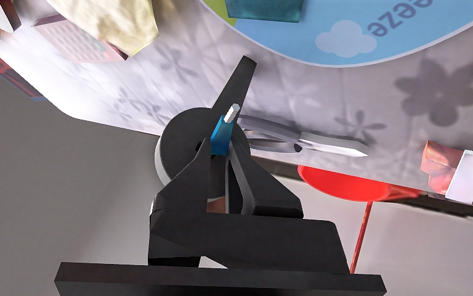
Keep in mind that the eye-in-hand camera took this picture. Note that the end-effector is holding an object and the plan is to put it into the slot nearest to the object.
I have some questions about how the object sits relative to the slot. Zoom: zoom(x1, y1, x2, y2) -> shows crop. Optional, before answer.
zoom(180, 110, 280, 210)
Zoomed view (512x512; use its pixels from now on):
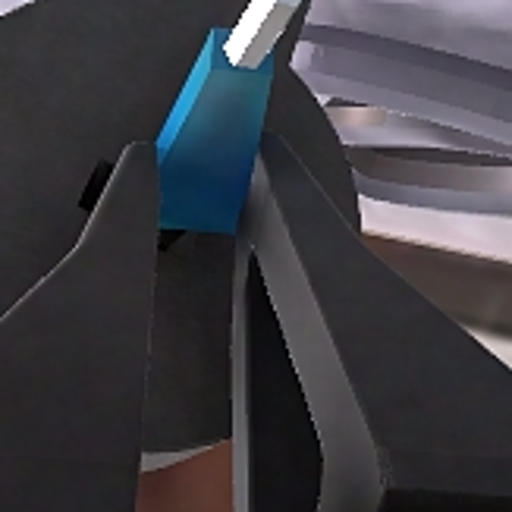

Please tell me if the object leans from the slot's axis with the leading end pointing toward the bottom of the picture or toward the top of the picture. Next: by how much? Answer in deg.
down, 7.8°

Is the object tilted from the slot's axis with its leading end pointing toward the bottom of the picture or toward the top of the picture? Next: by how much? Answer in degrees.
down, 7.8°

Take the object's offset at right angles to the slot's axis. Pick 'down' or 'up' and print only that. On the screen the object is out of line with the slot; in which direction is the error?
down

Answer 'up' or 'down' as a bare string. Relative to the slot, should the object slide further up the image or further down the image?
up

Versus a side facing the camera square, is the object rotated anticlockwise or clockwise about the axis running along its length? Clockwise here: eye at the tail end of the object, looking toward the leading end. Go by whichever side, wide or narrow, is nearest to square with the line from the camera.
anticlockwise

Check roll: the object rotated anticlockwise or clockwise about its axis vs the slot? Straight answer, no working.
anticlockwise

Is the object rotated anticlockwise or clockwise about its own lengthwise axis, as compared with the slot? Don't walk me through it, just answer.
anticlockwise
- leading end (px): (186, 214)
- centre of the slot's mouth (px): (143, 210)
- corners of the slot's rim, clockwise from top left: (99, 157), (207, 215), (186, 263), (76, 205)
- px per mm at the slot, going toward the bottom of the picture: 7.5
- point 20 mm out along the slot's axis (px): (193, 163)
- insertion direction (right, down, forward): [-0.37, 0.28, 0.88]
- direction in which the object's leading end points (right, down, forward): [-0.21, 0.43, 0.88]
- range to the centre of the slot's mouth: 21.3 cm
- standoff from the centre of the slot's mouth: 10 mm
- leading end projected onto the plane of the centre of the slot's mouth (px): (161, 235)
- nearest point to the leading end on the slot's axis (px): (166, 188)
